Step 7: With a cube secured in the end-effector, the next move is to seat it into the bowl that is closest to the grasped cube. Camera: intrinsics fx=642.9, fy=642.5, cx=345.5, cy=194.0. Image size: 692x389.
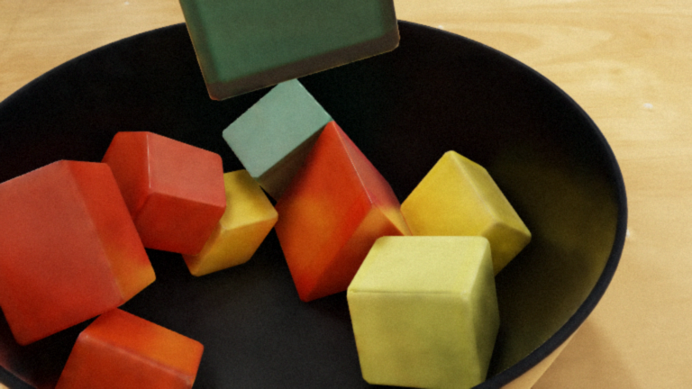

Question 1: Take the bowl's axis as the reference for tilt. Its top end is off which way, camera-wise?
Away from the camera.
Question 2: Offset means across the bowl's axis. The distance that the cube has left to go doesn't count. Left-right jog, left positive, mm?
4.1 mm
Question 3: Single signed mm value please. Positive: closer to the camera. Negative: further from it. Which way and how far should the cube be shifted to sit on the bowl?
-11.2
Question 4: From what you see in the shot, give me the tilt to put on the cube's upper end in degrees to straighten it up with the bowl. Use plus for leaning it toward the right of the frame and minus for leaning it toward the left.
11°
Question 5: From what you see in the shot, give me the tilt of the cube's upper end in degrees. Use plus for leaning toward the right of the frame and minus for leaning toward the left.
-11°
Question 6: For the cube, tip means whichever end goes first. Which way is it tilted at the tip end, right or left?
right
